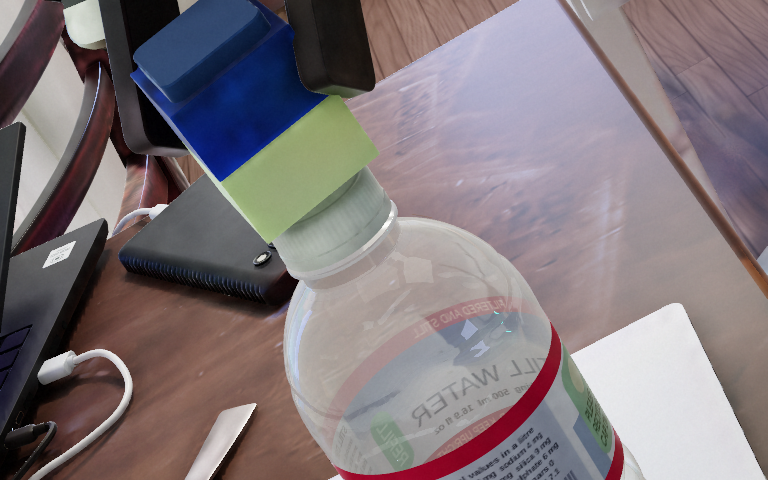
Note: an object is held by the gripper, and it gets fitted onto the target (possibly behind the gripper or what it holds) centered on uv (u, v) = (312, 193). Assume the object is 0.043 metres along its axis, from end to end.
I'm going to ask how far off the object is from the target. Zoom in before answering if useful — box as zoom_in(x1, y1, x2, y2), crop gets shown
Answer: zoom_in(30, 0, 440, 410)
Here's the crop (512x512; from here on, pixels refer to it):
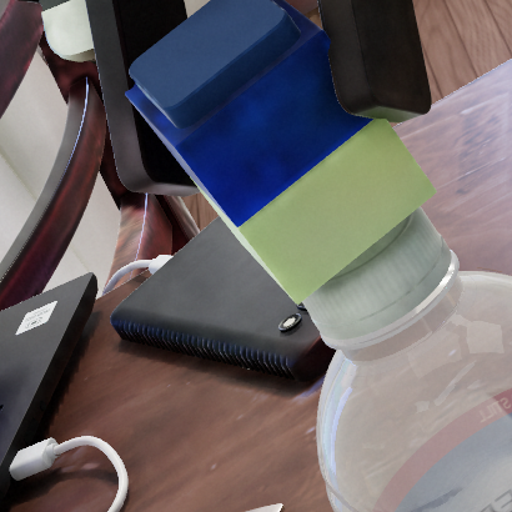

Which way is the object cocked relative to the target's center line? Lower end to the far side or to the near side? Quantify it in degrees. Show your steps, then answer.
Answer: Lower end at (336, 218)
30 mm back along its center line: (246, 97)
If it were straight, that would be at (250, 85)
The difference has a component of 6.7 px to the near side
At about 1.76 px/mm, that's 6.7 / 1.76 = 3.8 mm
Its upper end leans asin(3.8 / 30) = 7° that way, so its lower end points to the far side
=> far side, 7 deg

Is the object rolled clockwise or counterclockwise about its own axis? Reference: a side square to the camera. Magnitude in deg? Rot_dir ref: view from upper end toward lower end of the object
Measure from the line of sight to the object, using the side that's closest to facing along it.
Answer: counterclockwise, 5 deg

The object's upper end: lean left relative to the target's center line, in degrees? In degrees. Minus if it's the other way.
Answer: +3

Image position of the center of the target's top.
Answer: (353, 241)

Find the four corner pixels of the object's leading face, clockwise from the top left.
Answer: (240, 242), (372, 137), (438, 192), (298, 306)

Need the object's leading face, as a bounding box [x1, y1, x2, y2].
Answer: [240, 137, 438, 306]

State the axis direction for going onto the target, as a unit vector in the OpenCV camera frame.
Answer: [0.48, 0.77, 0.42]

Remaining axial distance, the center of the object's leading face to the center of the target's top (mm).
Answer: 5.6 mm

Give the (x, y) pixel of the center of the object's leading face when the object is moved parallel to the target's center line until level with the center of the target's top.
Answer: (352, 242)
